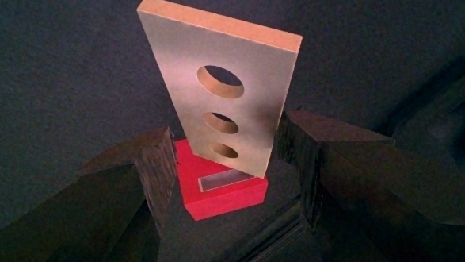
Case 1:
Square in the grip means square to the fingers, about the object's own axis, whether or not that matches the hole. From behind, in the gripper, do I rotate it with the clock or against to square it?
against

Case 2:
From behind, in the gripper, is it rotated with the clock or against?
with

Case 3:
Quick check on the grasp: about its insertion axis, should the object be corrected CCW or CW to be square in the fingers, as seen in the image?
CCW

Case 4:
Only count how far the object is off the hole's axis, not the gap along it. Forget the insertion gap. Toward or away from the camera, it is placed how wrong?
Too much toward the camera

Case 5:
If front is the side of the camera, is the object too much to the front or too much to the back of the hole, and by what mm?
Too much to the front, 18.4 mm.

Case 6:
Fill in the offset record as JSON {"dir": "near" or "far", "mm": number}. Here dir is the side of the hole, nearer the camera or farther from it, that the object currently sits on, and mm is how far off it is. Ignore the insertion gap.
{"dir": "near", "mm": 18.4}

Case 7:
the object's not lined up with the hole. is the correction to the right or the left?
to the left

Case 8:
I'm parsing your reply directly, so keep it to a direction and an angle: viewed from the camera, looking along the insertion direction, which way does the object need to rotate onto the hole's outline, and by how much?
counterclockwise 35.8°
